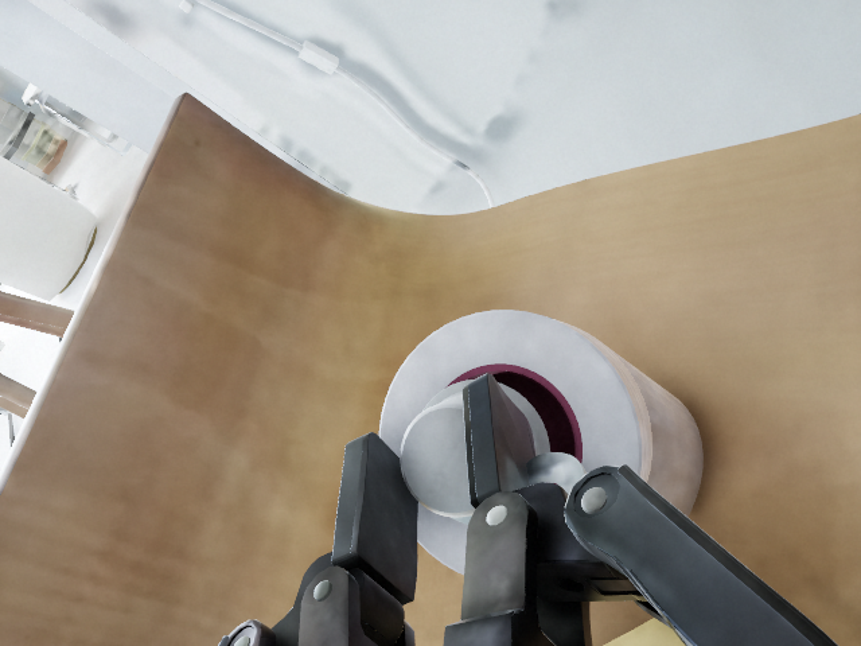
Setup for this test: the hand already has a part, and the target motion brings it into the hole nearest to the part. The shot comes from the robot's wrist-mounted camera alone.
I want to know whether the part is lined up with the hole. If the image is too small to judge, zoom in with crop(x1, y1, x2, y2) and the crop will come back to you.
crop(340, 276, 710, 646)
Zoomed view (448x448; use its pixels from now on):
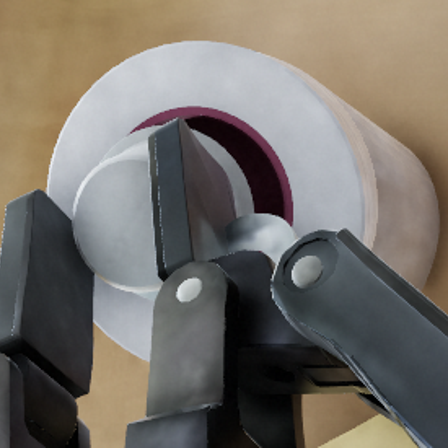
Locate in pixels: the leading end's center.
[168, 213]
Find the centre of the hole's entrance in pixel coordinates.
[193, 205]
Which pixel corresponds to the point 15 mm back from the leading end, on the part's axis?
[145, 219]
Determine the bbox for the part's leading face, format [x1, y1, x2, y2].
[87, 125, 255, 302]
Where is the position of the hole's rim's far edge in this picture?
[112, 229]
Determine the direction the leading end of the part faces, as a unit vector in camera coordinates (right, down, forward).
[0.38, 0.08, 0.92]
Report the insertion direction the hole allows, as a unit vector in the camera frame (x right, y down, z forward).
[0.39, 0.07, 0.92]
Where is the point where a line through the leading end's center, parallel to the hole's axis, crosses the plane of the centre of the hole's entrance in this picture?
[169, 212]
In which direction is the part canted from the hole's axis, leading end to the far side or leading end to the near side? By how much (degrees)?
1° to the far side
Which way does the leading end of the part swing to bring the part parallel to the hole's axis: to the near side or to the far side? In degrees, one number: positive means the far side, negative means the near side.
-1
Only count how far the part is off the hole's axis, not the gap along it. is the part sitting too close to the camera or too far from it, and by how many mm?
too far from the camera, 6 mm
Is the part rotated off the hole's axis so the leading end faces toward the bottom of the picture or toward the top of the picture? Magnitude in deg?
0°
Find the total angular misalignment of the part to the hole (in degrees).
1
